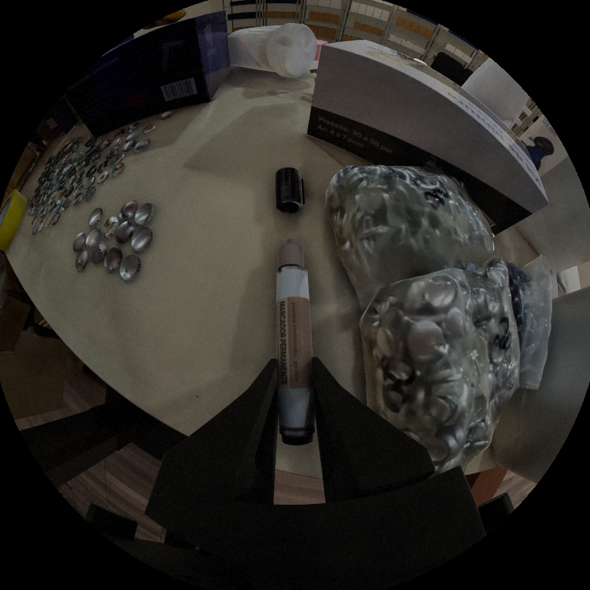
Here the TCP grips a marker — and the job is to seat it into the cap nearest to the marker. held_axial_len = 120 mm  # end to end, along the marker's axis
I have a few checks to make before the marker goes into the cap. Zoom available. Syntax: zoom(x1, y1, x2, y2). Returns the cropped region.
zoom(240, 180, 360, 300)
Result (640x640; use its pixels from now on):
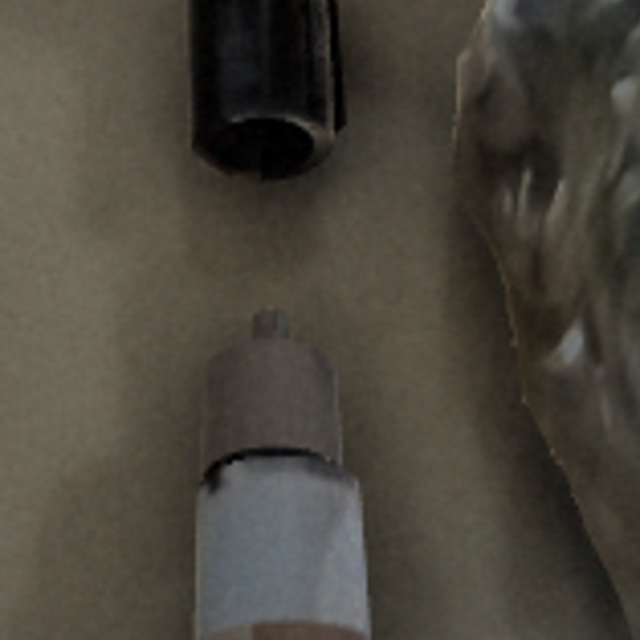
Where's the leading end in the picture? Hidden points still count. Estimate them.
(268, 310)
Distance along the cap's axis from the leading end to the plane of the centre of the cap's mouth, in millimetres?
26.2 mm
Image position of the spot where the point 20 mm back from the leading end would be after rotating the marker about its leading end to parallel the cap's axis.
(273, 465)
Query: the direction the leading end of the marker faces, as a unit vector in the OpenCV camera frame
[-0.03, -0.94, 0.35]
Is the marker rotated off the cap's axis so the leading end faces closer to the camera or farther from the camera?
farther
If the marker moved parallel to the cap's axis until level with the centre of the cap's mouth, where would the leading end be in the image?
(263, 135)
